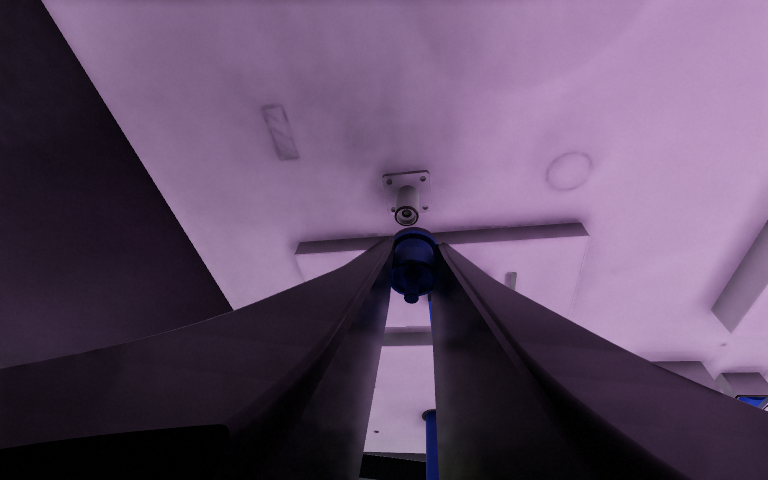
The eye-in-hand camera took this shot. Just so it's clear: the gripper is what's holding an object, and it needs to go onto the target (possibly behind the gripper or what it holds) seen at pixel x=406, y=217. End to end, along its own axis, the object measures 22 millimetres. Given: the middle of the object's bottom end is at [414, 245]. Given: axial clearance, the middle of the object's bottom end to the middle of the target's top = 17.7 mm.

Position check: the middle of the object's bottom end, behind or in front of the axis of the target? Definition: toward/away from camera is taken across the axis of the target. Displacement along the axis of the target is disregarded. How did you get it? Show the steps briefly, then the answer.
Leading end at [414, 245], target at [406, 217]
Gap along the axis ≈ 17.7 mm
Pushed straight on, it lands at [414, 213]
Its miss has a component of 4.0 px toward the viewer
Scale that way ≈ 2.42 px/mm
Offset = 4.0 / 2.42 = 1.7 mm
So: in front
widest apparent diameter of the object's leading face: 48 px
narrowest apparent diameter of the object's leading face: 38 px
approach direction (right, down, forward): [0.08, -0.61, 0.78]
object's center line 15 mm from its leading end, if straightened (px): [413, 281]
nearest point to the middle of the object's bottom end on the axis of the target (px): [404, 249]
